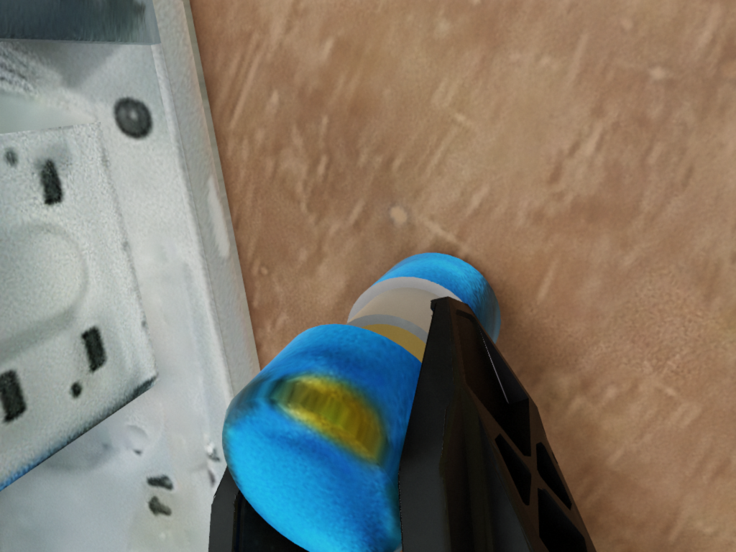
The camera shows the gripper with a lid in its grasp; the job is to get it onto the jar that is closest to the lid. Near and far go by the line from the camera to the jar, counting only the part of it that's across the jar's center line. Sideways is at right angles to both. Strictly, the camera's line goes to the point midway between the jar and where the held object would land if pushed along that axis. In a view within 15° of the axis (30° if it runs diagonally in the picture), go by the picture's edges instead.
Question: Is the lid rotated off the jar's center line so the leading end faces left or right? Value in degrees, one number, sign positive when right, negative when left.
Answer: 0
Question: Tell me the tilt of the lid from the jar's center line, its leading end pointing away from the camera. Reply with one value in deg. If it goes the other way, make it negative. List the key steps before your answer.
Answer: If it were straight, the lid would be seen about 35° from end-on
It's seen about 49° from end-on
Its rear end leans 49 - 35 = 14° away from the camera, so its leading end points towards the camera
Final answer: -14
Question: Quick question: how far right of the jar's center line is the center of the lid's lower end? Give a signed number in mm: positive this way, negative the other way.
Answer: 0.2
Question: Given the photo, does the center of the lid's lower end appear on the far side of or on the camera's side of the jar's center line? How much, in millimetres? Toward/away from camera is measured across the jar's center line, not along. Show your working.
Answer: Leading end at (366, 407), jar at (387, 378)
Gap along the axis ≈ 20.2 mm
Pushed straight on, it lands at (403, 358)
Its miss has a component of 25.9 px towards the camera
Scale that way ≈ 4.4 px/mm
Offset = 25.9 / 4.4 = 5.9 mm
Final answer: camera's side, 5.9 mm
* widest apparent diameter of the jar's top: 139 px
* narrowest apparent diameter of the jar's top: 116 px
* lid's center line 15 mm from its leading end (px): (320, 467)
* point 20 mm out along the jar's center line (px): (349, 428)
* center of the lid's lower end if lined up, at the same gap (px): (348, 429)
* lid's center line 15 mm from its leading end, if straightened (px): (330, 454)
